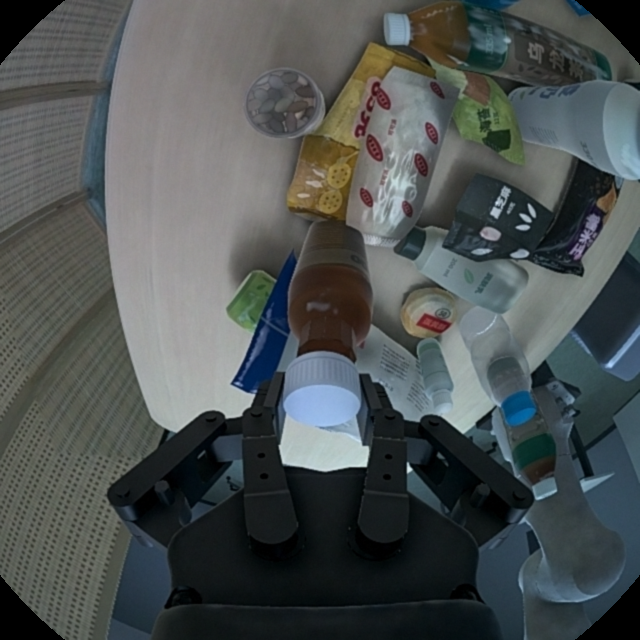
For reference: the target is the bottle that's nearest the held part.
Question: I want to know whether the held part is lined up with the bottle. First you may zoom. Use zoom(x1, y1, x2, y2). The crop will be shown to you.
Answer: zoom(280, 320, 390, 430)
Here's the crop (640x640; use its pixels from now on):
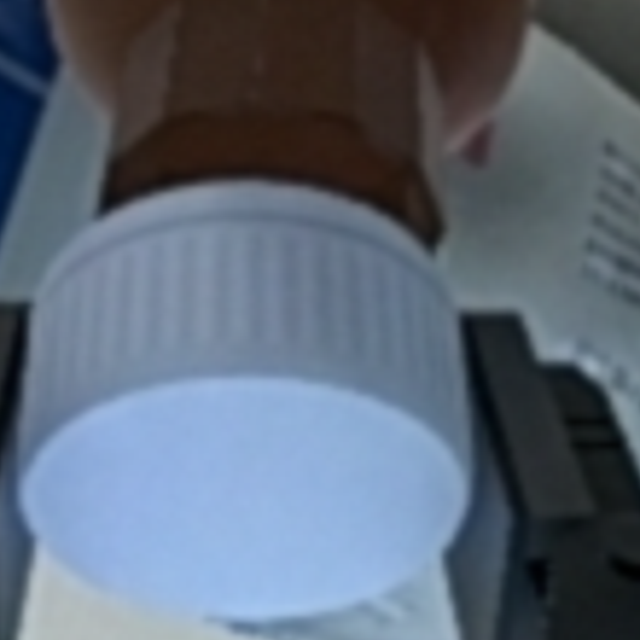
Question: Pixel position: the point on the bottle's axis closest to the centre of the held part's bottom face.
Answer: (262, 301)
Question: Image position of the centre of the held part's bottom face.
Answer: (244, 322)
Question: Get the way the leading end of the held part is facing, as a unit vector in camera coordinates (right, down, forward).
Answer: [0.00, -0.62, 0.78]
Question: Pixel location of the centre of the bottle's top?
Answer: (268, 229)
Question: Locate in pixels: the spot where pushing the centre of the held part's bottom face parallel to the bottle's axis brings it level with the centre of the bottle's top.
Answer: (251, 251)
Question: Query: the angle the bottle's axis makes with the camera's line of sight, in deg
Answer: 47
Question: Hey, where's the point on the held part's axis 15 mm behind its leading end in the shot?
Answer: (244, 455)
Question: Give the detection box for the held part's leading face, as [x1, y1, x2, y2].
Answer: [34, 173, 455, 445]
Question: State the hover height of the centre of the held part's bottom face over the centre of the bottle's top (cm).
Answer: 0.89
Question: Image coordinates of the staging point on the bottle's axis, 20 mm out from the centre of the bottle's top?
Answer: (253, 398)
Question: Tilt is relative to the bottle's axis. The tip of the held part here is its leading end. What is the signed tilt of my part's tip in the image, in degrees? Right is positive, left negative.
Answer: -4°
